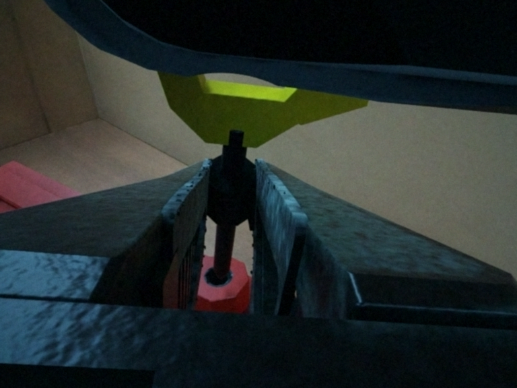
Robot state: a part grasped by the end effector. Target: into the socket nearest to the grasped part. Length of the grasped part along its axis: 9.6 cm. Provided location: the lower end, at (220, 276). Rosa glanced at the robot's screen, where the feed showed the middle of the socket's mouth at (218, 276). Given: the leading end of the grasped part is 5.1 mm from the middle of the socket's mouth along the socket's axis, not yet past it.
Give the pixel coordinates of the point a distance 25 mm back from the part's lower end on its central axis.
(225, 236)
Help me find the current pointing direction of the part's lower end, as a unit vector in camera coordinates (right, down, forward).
[-0.13, 0.66, 0.74]
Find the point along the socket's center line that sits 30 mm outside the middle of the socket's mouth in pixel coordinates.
(213, 215)
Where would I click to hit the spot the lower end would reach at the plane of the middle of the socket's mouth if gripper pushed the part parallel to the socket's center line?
(221, 285)
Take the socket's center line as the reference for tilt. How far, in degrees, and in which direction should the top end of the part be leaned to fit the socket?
5° to the left
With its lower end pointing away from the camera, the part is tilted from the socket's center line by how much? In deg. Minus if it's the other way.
13
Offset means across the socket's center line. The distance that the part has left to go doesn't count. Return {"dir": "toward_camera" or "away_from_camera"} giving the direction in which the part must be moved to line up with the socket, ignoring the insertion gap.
{"dir": "away_from_camera"}
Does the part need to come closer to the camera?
No.
